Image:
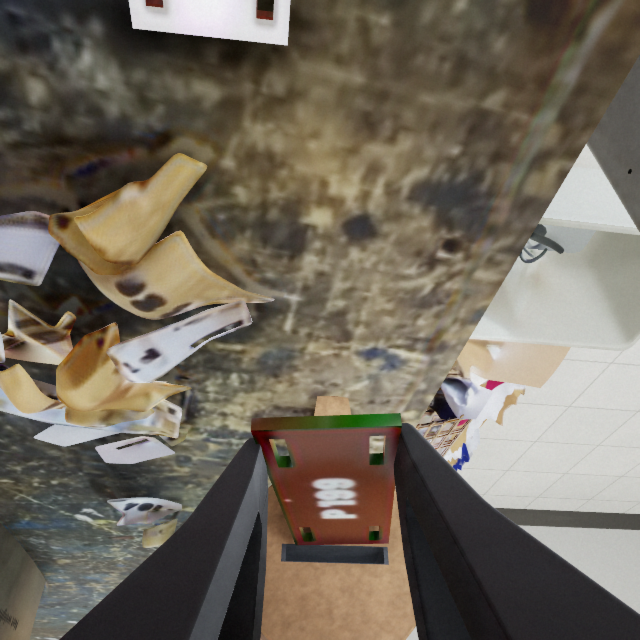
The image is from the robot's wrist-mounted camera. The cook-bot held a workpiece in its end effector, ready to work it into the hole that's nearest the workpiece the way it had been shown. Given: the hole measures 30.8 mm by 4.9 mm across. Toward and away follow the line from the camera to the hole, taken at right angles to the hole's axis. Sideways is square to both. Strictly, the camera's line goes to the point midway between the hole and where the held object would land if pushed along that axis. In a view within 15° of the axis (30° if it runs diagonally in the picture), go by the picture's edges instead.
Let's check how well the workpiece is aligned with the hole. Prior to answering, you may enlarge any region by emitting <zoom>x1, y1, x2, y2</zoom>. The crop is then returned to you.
<zoom>200, 290, 500, 590</zoom>
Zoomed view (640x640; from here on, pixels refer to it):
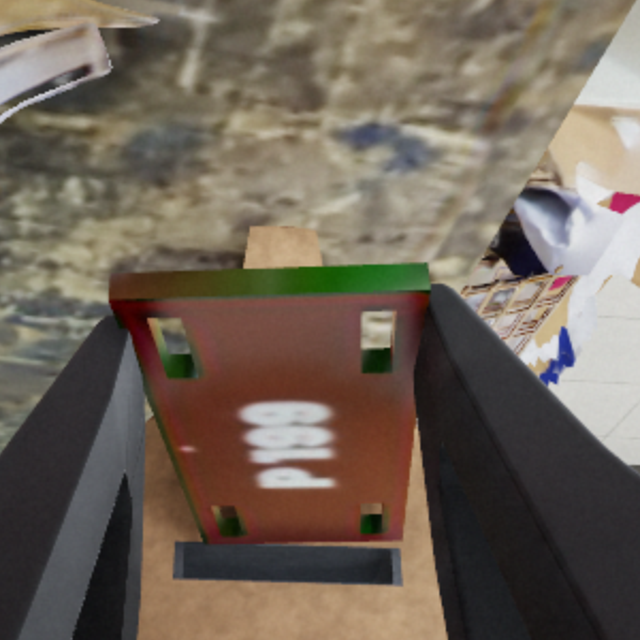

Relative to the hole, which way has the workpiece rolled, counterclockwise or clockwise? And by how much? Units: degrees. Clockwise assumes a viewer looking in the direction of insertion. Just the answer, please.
counterclockwise, 0.3°

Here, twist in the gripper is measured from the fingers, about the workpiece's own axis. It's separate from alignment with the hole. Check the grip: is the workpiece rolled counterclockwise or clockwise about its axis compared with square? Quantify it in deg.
clockwise, 1.8°

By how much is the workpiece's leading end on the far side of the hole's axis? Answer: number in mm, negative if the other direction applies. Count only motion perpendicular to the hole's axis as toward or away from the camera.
2.9

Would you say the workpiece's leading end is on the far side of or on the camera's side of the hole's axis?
far side

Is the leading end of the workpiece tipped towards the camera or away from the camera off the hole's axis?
away

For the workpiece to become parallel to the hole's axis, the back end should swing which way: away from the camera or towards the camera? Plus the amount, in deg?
away, 5.9°

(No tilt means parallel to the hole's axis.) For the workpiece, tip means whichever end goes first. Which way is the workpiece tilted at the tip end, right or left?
Right

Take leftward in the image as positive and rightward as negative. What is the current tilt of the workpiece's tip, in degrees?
-7.5°
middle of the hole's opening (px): (288, 563)
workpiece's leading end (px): (302, 533)
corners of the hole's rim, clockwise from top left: (183, 542), (391, 549), (393, 584), (182, 577)
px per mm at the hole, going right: 6.9
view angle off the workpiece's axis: 15.2°
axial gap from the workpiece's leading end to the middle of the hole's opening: 5.4 mm
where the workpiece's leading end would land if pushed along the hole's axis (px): (298, 545)
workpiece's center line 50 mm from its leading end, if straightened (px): (356, 385)
